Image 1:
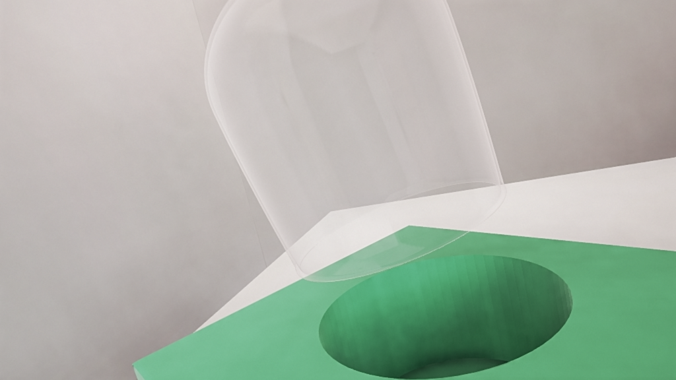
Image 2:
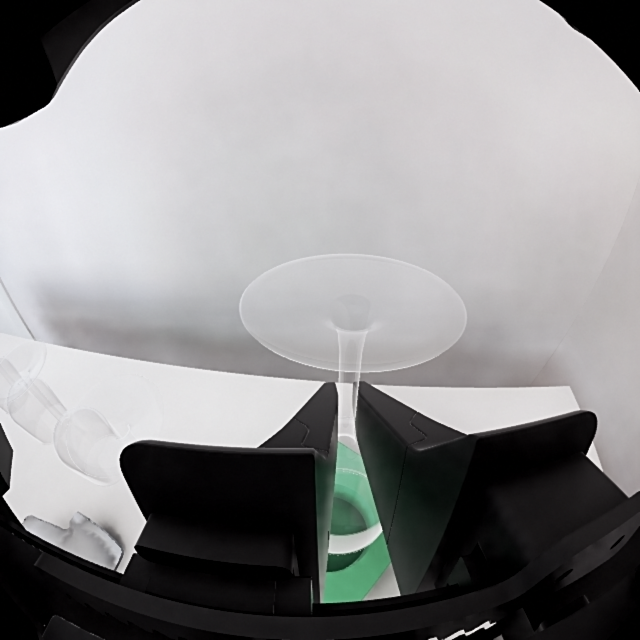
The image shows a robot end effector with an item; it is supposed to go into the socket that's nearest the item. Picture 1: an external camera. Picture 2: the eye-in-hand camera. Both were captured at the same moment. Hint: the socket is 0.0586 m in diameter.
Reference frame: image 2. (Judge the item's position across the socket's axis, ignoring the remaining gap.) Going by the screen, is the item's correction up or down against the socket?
The correction is down on the screen.
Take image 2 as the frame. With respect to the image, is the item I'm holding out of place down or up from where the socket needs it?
up
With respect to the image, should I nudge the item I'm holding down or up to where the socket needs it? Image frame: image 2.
down
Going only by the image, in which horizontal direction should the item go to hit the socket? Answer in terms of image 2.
Leftward
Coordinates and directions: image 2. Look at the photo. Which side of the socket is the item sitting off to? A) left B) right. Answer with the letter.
B
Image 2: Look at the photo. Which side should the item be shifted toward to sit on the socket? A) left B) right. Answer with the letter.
A
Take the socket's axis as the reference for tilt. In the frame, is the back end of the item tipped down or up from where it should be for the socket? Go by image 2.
up
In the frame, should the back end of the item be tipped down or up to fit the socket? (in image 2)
down
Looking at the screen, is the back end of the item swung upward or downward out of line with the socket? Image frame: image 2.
upward
